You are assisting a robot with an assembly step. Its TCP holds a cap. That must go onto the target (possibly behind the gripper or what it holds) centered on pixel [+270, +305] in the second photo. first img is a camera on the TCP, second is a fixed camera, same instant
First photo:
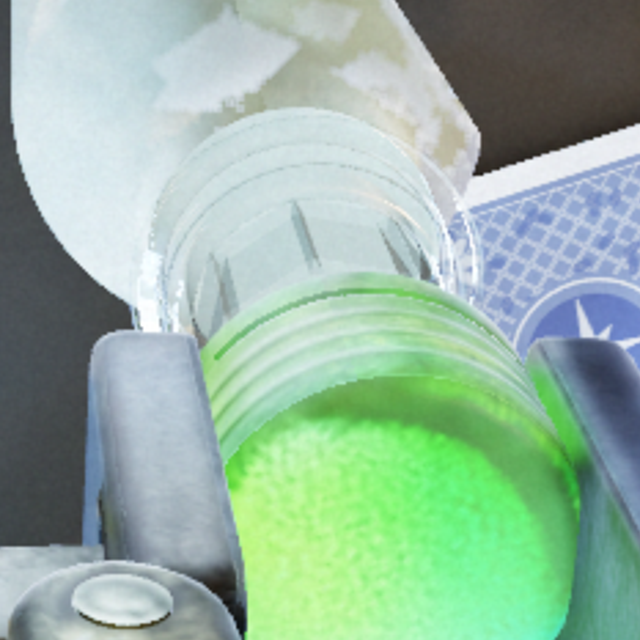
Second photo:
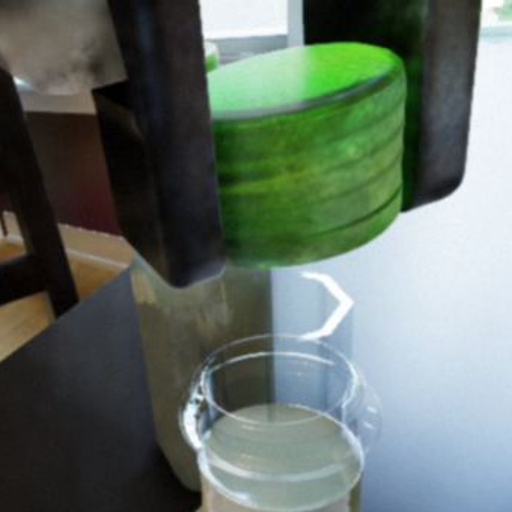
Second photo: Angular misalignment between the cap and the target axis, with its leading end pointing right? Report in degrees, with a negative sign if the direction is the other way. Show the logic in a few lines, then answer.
Leading end at (282, 216)
10 mm back along its center line: (278, 143)
If it were straight, that would be at (280, 143)
The difference has a component of 1.7 px left
At about 9.19 px/mm, that's 1.7 / 9.19 = 0.2 mm
Its back end leans asin(0.2 / 10) = 1° that way, so its leading end points right
Final answer: +1
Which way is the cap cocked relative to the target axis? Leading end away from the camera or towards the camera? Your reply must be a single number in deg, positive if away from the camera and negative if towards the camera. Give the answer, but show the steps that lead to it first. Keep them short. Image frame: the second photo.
If it were straight, the cap would be seen about 63° from end-on
It's seen about 63° from end-on
Its back end leans 63 - 63 = 0°
Final answer: 0
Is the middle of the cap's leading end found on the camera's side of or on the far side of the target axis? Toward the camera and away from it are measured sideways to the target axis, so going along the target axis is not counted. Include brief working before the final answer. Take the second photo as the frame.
The second photo: leading end at (282, 216), target at (270, 305)
The first photo: leading end at (351, 441), target at (337, 383)
Let g be the gap along the axis, d the offset away from the second photo's camera, and s the offset to the right in the second photo
s ≈ 1.8 mm
In the second photo it looks 11.4 mm out along the axis: 0.83 g + 0.56 d - 0.01 s = 11.4
In the first photo it looks -0.3 mm across the axis (right is positive): -0.76 d - 0.66 s = -0.3
Solving: g = 14.5 mm, d = -1.2 mm
Final answer: Camera's side
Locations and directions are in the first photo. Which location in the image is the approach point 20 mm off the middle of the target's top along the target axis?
(375, 499)
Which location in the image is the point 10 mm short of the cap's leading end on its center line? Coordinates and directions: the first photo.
(373, 506)
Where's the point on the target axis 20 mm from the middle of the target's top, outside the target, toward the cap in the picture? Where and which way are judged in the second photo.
(265, 175)
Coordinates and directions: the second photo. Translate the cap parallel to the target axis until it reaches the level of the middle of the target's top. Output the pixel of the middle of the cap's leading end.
(284, 308)
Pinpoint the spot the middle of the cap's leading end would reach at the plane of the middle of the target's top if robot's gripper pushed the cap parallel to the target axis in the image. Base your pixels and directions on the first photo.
(325, 361)
